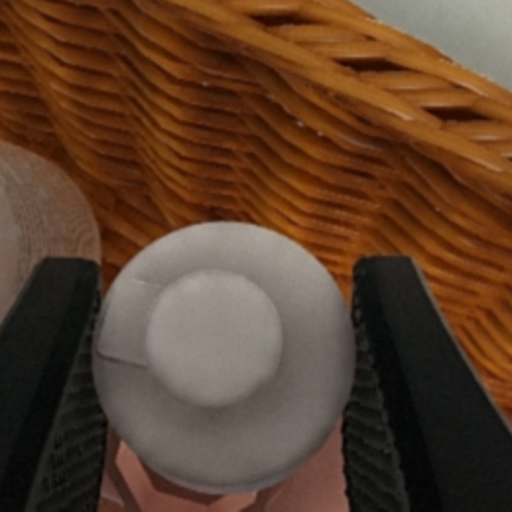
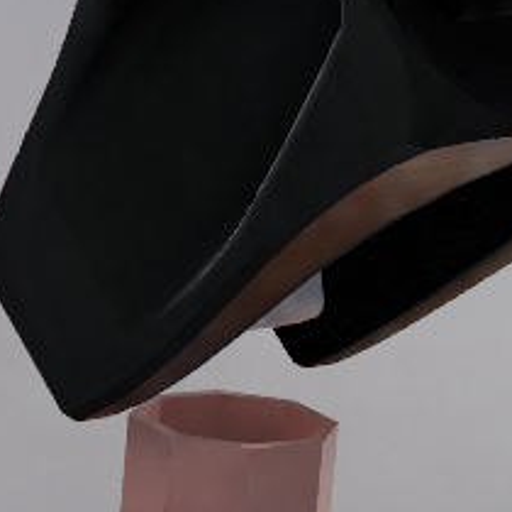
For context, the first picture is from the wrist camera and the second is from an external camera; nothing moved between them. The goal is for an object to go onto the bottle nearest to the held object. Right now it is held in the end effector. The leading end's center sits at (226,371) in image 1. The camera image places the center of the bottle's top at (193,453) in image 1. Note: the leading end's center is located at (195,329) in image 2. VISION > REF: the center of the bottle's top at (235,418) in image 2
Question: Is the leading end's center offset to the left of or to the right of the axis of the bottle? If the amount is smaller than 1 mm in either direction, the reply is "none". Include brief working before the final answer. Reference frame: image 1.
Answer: Leading end at (226,371), bottle at (193,453)
Gap along the axis ≈ 6.0 mm
Pushed straight on, it lands at (228,366)
Its miss has a component of 35.0 px right
Scale that way ≈ 8.96 px/mm
Offset = 35.0 / 8.96 = 3.9 mm
Final answer: right
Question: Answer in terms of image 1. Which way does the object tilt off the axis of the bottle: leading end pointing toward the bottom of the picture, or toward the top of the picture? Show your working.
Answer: Leading end at (226,371)
10 mm back along its center line: (224,355)
If it were straight, that would be at (223,381)
The difference has a component of 26.1 px toward the top of the picture
At about 10.32 px/mm, that's 26.1 / 10.32 = 2.5 mm
Its rear end leans asin(2.5 / 10) = 14° that way, so its leading end points toward the bottom of the picture
Final answer: down
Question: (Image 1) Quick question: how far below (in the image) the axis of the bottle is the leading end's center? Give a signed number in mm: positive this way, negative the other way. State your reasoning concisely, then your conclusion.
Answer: Leading end at (226,371), bottle at (193,453)
Gap along the axis ≈ 6.0 mm
Pushed straight on, it lands at (228,366)
Its miss has a component of 86.7 px toward the top of the picture
Scale that way ≈ 9.11 px/mm
Offset = 86.7 / 9.11 = 9.5 mm
Final answer: -9.5
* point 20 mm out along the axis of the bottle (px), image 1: (180,488)
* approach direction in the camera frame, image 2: [-0.08, 0.97, 0.22]
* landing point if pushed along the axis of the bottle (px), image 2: (190,389)
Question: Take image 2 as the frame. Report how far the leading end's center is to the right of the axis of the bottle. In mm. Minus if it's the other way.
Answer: -4.6
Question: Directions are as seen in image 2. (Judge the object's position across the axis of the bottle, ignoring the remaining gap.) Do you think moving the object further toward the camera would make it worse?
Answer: No
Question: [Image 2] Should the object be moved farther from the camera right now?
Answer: No
